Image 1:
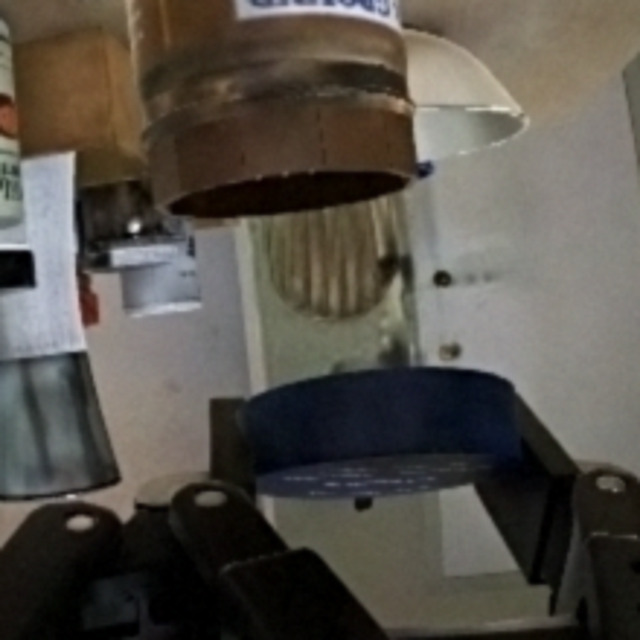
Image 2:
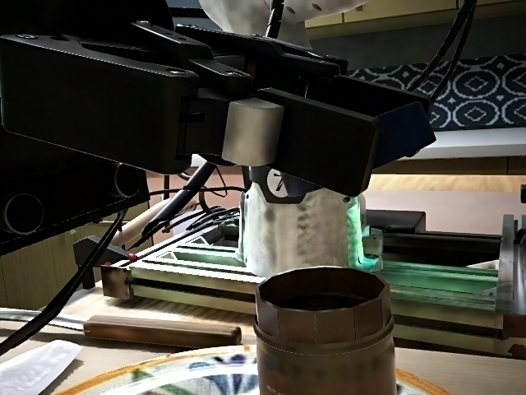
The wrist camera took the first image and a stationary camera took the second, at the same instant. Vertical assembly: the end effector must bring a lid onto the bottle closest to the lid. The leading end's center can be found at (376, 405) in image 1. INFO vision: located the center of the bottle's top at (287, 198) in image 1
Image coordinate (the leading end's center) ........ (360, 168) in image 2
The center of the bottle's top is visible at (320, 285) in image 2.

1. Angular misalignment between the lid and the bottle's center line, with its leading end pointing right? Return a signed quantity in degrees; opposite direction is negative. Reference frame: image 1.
1
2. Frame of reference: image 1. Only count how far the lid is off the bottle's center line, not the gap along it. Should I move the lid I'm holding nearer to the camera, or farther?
I should move it nearer.
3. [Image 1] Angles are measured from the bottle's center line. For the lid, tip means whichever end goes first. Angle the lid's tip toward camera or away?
toward
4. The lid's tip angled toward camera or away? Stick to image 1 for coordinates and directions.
away
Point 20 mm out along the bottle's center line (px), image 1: (301, 316)
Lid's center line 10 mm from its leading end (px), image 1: (380, 460)
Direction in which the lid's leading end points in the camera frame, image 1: [-0.03, -0.96, 0.27]
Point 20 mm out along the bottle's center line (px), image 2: (317, 226)
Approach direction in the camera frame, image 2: [0.07, 0.98, 0.16]
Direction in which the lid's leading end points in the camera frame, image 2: [0.37, 0.93, 0.04]
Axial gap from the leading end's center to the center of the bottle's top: 37.3 mm
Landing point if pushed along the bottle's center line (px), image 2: (363, 276)
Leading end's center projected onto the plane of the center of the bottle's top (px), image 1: (353, 199)
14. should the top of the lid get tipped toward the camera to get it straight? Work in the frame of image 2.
yes
